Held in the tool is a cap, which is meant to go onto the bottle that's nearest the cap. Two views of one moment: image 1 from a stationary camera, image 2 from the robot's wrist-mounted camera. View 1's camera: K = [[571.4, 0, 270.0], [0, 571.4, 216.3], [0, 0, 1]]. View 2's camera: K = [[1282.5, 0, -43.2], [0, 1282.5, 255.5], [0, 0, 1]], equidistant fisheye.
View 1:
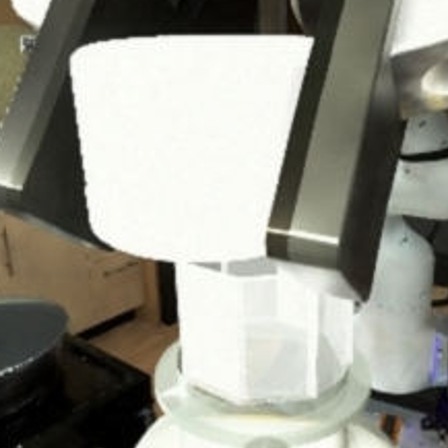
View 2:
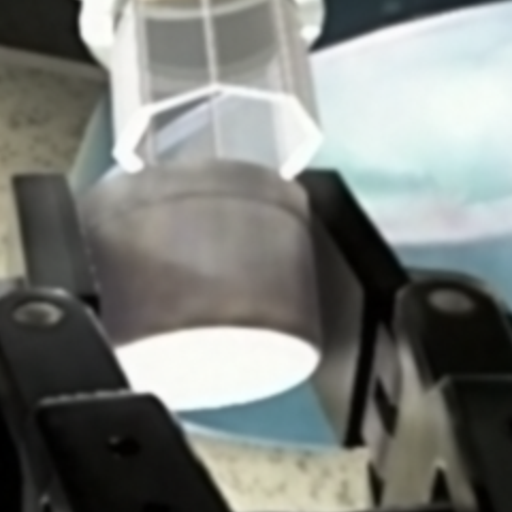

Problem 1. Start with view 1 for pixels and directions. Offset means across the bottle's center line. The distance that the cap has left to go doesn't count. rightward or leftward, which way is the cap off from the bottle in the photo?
leftward

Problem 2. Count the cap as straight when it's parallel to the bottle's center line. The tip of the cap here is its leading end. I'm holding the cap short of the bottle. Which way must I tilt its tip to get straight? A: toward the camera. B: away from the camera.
A

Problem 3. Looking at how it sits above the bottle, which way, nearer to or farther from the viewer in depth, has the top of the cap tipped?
Toward the viewer

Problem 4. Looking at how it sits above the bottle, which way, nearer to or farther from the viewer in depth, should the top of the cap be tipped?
Away from the viewer

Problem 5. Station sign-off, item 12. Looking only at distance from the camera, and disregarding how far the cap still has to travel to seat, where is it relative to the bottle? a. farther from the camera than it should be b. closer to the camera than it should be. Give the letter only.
b

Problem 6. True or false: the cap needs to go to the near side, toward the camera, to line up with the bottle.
False
